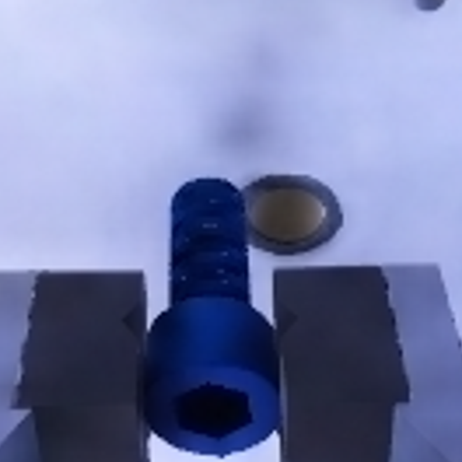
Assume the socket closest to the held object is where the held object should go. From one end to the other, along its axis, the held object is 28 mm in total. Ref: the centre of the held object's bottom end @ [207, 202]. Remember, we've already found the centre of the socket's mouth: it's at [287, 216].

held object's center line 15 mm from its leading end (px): [210, 303]
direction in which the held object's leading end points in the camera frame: [0.04, -0.53, 0.85]
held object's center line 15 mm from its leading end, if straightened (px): [207, 304]
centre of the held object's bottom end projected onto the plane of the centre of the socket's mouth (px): [207, 161]
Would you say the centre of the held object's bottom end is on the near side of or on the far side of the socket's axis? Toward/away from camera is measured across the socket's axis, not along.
near side
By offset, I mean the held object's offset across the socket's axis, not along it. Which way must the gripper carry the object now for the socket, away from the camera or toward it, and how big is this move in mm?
Away from the camera, 8.7 mm.
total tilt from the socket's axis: 1 degree
